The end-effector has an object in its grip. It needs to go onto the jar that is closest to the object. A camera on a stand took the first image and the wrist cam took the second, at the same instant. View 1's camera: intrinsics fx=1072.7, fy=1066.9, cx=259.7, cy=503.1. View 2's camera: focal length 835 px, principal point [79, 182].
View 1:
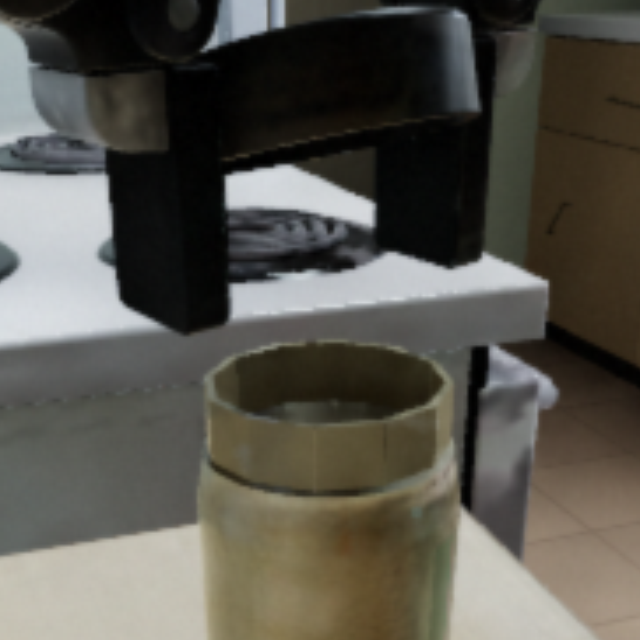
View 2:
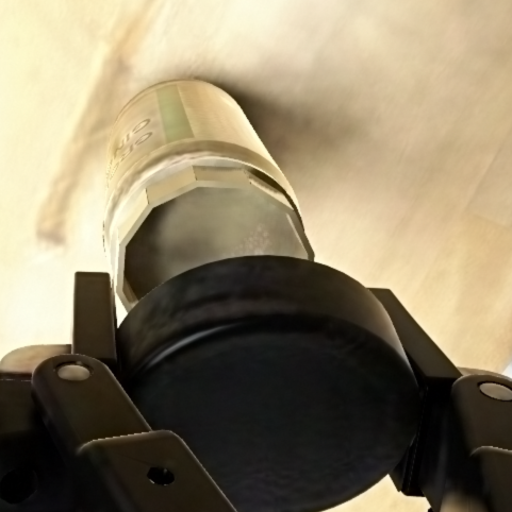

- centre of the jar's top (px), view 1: [327, 379]
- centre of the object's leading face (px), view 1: [323, 152]
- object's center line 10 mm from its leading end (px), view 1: [312, 85]
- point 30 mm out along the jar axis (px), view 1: [328, 202]
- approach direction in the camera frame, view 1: [0.02, 0.89, 0.45]
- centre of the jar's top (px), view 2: [213, 273]
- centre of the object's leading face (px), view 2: [249, 363]
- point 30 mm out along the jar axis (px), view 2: [235, 341]
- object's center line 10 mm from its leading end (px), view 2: [258, 407]
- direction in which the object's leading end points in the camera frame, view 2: [0.02, -0.54, 0.84]
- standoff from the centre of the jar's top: 38.0 mm
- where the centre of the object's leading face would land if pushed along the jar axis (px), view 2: [219, 273]
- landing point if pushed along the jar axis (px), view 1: [323, 380]
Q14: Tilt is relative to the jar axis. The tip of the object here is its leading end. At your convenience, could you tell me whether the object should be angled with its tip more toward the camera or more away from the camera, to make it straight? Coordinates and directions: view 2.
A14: Away
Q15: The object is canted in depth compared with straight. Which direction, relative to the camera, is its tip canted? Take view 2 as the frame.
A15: Toward the camera
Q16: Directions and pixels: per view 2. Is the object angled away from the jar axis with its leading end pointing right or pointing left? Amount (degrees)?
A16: 5° right
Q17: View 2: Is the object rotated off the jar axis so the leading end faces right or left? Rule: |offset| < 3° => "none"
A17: right
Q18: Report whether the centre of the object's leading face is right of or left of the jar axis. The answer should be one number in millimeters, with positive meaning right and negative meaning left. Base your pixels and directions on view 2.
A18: 1.1
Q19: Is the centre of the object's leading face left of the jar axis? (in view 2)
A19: no
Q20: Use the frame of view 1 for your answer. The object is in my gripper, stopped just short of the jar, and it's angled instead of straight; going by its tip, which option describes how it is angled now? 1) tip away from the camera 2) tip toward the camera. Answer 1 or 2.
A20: 2
